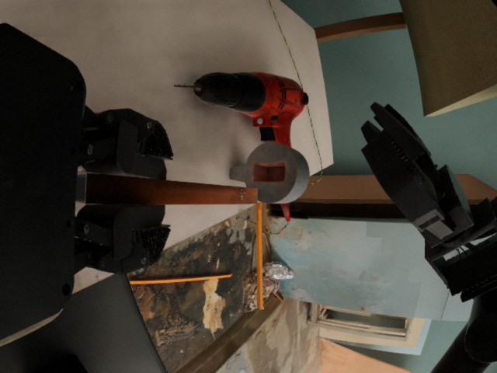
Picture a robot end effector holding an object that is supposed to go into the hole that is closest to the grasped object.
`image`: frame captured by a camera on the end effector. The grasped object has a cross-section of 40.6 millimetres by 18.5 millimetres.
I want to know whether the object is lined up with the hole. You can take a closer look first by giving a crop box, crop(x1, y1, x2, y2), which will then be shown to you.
crop(70, 110, 300, 340)
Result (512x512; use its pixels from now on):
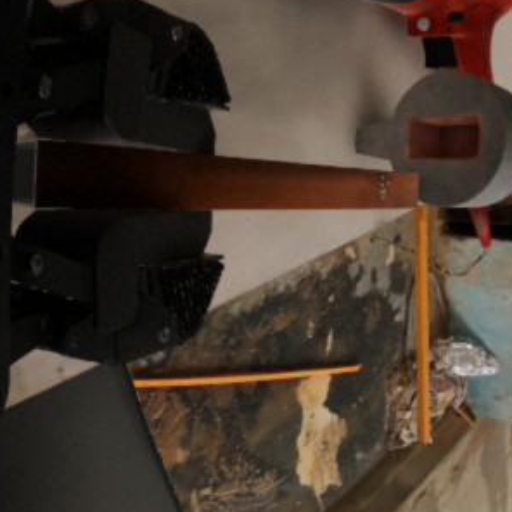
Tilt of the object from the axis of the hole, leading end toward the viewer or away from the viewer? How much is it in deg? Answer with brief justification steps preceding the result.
If it were straight, the object would be seen about 37° from end-on
It's seen about 34° from end-on
Its back end leans 37 - 34 = 3° toward the viewer, so its leading end points away from the viewer
Answer: 3° away
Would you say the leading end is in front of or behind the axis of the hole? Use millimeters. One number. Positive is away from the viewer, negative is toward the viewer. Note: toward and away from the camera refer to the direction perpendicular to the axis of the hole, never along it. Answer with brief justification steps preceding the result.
Leading end at (386, 190), hole at (443, 137)
Gap along the axis ≈ 26.4 mm
Pushed straight in, it lands at (413, 191)
Its miss has a component of 23.6 px away from the viewer
Scale that way ≈ 1.47 px/mm
Offset = 23.6 / 1.47 = 16.1 mm
Answer: 16.1
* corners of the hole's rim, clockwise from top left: (410, 119), (479, 115), (478, 158), (409, 158)
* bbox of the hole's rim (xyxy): [409, 115, 479, 158]
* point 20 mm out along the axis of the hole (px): (423, 134)
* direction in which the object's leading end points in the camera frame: [0.54, 0.05, 0.84]
